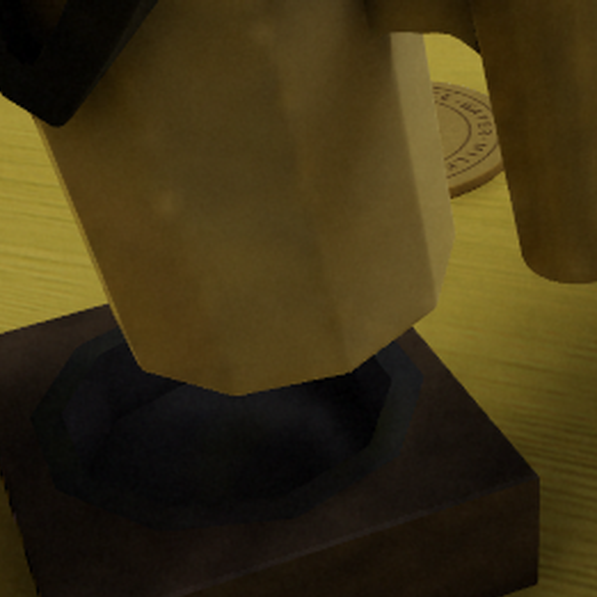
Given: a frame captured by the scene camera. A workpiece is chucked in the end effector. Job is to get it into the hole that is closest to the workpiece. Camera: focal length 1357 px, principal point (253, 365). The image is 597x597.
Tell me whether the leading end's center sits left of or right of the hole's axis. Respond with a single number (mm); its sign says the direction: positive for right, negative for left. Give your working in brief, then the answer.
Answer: Leading end at (283, 279), hole at (225, 396)
Gap along the axis ≈ 34.6 mm
Pushed straight in, it lands at (296, 397)
Its miss has a component of 70.2 px right
Scale that way ≈ 4.03 px/mm
Offset = 70.2 / 4.03 = 17.4 mm
Answer: 17.4

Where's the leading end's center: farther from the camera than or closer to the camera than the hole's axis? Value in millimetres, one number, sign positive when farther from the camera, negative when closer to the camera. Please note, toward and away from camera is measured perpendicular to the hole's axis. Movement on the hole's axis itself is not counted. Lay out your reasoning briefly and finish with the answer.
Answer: Leading end at (283, 279), hole at (225, 396)
Gap along the axis ≈ 34.6 mm
Pushed straight in, it lands at (296, 397)
Its miss has a component of 10.1 px closer to the camera
Scale that way ≈ 2.42 px/mm
Offset = 10.1 / 2.42 = 4.2 mm
Answer: -4.2

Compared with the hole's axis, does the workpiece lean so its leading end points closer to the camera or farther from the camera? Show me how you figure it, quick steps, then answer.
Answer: If it were straight, the workpiece would be seen about 58° from end-on
It's seen about 54° from end-on
Its back end leans 58 - 54 = 4° closer to the camera, so its leading end points farther from the camera
Answer: Farther

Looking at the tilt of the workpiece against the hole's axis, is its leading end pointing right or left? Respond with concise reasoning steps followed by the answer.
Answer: Leading end at (283, 279)
50 mm back along its center line: (229, 92)
If it were straight, that would be at (259, 79)
The difference has a component of 32.0 px left
At about 4.77 px/mm, that's 32.0 / 4.77 = 6.7 mm
Its back end leans asin(6.7 / 50) = 8° that way, so its leading end points right
Answer: Right

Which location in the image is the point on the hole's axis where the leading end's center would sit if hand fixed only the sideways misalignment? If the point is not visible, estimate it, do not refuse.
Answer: (207, 279)
